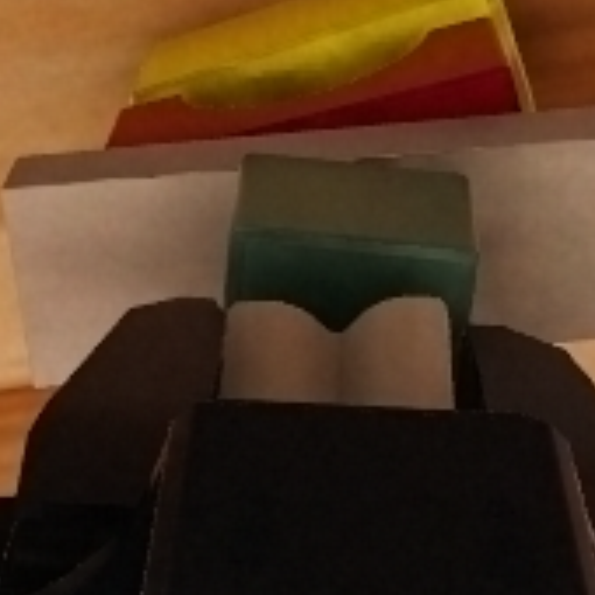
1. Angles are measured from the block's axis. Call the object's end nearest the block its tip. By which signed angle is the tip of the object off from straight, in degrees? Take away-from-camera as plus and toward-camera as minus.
-17°
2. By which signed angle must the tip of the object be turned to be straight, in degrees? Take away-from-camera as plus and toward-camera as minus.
+17°
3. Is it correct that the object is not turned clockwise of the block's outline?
Yes
